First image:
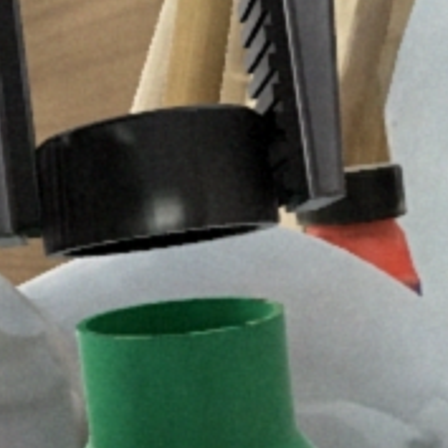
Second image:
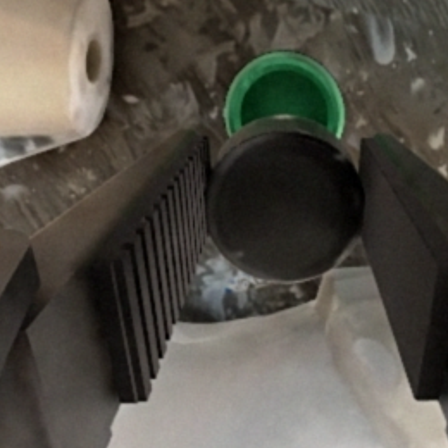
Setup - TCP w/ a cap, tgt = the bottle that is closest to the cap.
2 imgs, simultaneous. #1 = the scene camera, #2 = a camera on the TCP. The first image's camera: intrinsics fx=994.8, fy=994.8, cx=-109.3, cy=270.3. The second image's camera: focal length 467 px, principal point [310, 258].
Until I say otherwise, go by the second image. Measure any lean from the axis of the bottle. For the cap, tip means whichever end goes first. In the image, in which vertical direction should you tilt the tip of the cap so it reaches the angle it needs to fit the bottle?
Down
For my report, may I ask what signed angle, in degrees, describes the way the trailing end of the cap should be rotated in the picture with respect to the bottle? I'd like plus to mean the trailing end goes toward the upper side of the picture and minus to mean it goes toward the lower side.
+10°
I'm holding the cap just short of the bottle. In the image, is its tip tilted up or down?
Up
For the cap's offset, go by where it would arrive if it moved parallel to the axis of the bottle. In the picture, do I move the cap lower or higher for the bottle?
Move it higher in the picture.
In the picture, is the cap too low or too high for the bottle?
It's too low in the picture.
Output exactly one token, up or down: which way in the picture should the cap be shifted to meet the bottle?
up
